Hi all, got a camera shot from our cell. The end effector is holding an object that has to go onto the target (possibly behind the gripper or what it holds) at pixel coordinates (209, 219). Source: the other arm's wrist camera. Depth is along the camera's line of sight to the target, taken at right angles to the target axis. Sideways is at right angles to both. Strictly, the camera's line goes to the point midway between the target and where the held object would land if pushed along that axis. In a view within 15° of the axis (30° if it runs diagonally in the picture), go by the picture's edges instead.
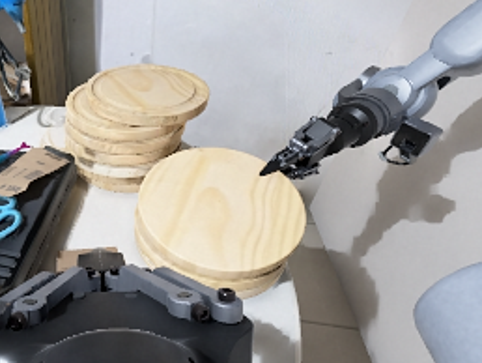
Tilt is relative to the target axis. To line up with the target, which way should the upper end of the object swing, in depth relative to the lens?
Away from the lens
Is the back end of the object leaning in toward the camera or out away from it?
toward
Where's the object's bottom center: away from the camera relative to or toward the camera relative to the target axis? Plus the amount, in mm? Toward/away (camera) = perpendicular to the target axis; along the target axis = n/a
Unclear from this view: probably between 2 mm toward and 14 mm away. A closer look or another angle would help.
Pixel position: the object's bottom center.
[215, 208]
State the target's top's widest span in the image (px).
160 px
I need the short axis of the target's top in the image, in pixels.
103 px
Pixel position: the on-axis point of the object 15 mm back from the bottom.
[217, 201]
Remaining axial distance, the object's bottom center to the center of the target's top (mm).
Unclear at this size: probably 0 to 27 mm. A closer look would settle it.
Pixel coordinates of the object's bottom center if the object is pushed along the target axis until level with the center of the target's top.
[212, 219]
